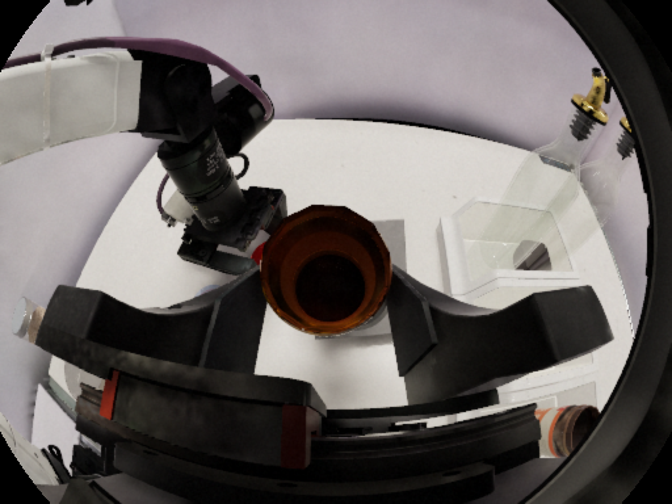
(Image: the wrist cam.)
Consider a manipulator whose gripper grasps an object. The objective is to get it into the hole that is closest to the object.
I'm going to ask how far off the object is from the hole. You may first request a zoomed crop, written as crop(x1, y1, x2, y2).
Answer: crop(200, 200, 460, 460)
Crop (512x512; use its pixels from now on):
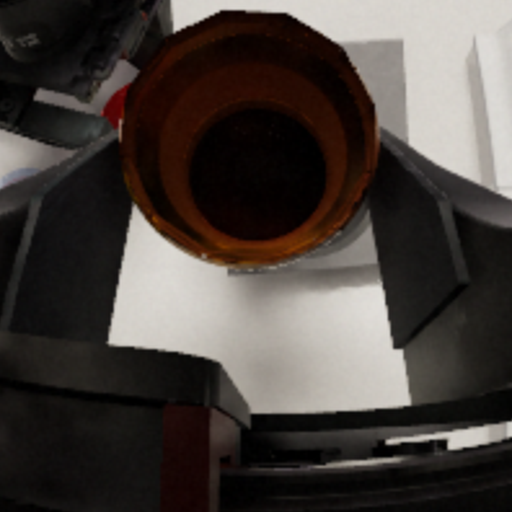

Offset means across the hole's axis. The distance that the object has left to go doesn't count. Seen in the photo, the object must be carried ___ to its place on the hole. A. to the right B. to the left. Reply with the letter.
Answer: A

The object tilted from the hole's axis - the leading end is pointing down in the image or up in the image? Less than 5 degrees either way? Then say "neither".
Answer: down

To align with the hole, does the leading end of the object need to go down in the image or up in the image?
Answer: down

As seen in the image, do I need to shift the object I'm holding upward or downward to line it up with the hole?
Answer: downward

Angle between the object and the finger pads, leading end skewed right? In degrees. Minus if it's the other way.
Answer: -1
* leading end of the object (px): [257, 176]
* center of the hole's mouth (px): [309, 188]
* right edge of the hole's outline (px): [373, 187]
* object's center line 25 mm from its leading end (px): [256, 172]
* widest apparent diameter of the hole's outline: 130 px
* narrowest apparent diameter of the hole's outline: 125 px

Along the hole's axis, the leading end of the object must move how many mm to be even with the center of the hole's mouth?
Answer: Unclear when looking along the axis: about 5 to 33 mm. A side view would settle it.
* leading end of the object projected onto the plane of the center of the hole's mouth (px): [258, 170]
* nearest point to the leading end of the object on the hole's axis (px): [312, 196]
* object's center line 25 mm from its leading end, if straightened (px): [257, 187]
